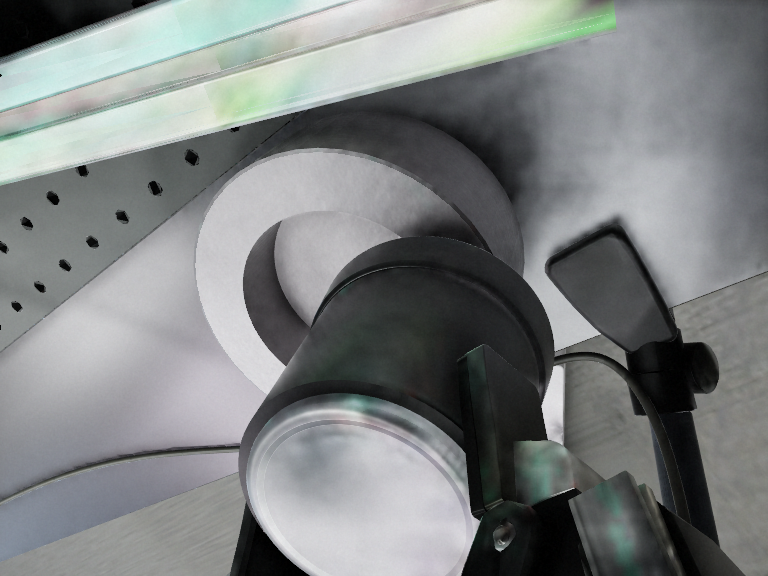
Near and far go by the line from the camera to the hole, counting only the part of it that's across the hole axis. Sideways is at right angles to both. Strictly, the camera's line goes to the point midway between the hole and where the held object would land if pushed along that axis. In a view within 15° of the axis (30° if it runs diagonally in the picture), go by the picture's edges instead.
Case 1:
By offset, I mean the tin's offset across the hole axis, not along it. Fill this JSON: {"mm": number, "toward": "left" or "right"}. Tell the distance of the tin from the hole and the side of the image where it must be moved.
{"mm": 32.5, "toward": "left"}

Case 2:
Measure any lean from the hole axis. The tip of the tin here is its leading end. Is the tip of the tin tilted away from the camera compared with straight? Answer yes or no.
yes

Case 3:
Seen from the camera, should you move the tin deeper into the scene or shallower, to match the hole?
Deeper

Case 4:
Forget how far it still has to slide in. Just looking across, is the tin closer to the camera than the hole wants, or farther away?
closer

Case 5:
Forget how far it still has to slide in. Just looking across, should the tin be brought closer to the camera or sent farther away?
farther away
